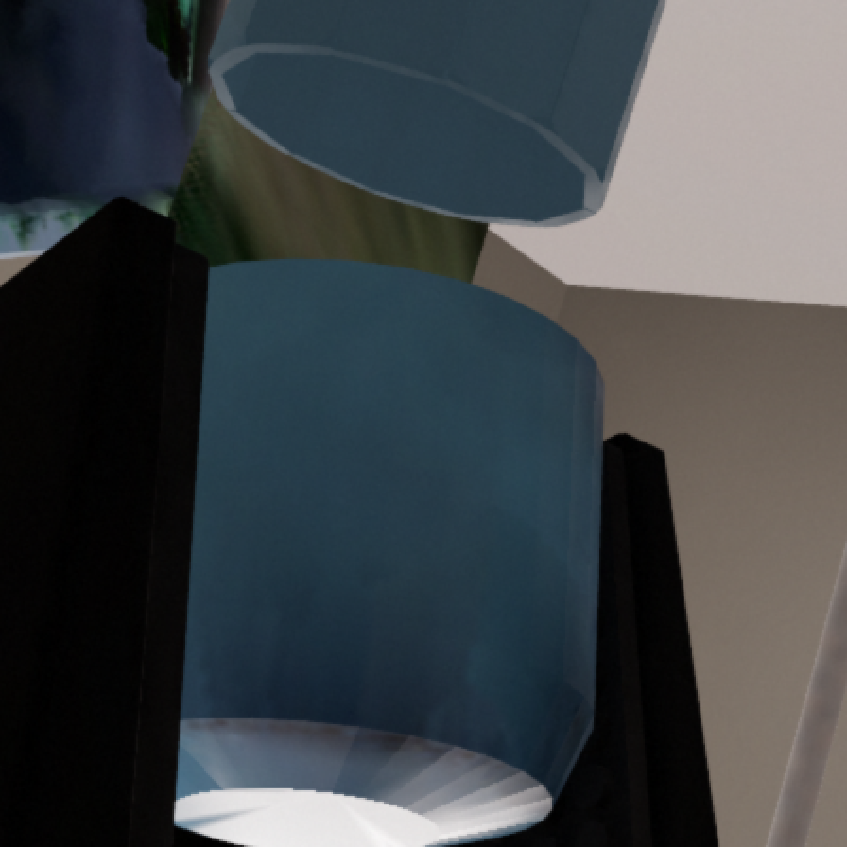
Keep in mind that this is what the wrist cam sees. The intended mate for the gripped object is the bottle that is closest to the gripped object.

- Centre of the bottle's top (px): (404, 143)
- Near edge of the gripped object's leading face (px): (371, 262)
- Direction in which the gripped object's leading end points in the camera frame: [0.07, -0.87, 0.48]
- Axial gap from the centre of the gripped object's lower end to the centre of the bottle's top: 20.2 mm
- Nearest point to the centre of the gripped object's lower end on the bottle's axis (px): (322, 383)
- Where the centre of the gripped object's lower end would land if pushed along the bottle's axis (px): (427, 143)

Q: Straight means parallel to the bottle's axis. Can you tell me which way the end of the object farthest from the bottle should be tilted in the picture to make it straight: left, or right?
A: Left

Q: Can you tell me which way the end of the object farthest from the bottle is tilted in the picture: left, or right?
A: Right

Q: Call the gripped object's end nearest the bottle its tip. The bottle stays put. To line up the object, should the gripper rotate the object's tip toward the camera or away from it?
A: Rotate the tip 15° toward the camera.

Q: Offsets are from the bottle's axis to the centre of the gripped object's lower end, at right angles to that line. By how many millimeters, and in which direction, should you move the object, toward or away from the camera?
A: 1.8 mm away from the camera

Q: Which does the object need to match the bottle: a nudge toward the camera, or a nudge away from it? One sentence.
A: It needs a nudge away from the camera.
